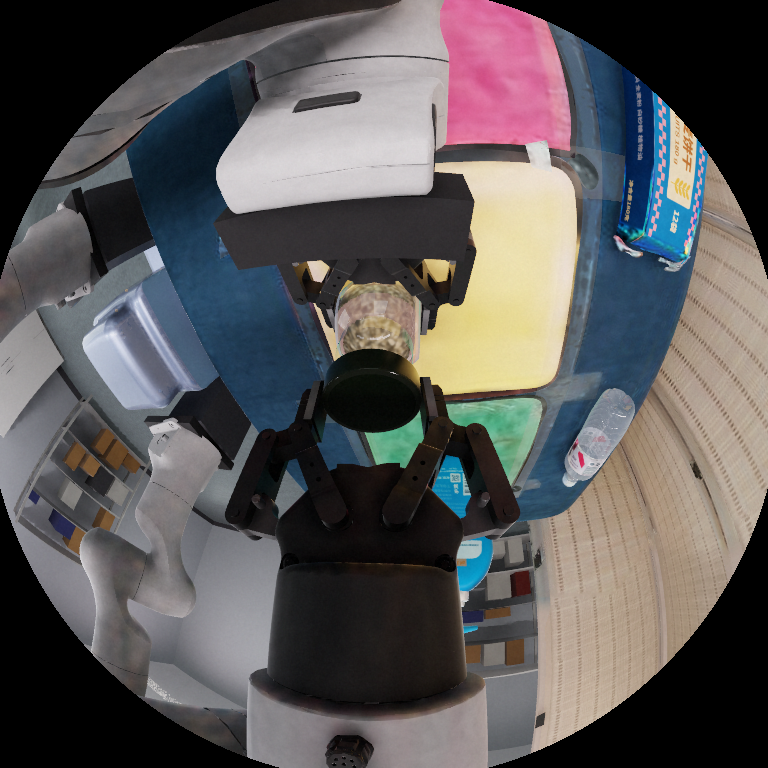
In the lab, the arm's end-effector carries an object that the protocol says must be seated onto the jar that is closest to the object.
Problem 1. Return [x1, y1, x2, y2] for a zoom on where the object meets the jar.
[310, 310, 460, 460]
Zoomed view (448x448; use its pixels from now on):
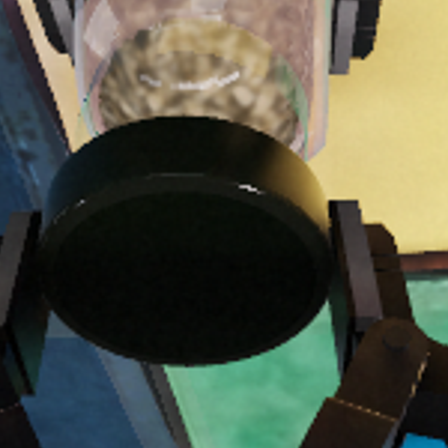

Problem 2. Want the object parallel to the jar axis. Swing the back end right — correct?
no

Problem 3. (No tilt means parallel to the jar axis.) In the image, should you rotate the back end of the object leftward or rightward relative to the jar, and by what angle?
Leftward, 6°

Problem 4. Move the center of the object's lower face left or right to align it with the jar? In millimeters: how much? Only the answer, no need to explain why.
left, 2.4 mm

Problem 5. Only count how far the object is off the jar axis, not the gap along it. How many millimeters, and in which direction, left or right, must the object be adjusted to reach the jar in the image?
2.4 mm, left

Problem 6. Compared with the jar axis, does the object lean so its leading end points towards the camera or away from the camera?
towards

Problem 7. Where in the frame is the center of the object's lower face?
(186, 224)

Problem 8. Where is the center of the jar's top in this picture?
(194, 128)

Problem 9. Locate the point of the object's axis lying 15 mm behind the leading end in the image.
(184, 274)

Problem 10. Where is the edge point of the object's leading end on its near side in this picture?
(208, 114)

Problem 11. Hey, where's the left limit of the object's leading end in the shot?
(44, 208)

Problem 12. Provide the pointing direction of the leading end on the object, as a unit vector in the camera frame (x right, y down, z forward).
[-0.01, -0.72, 0.69]

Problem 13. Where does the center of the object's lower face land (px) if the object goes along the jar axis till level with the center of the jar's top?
(203, 128)
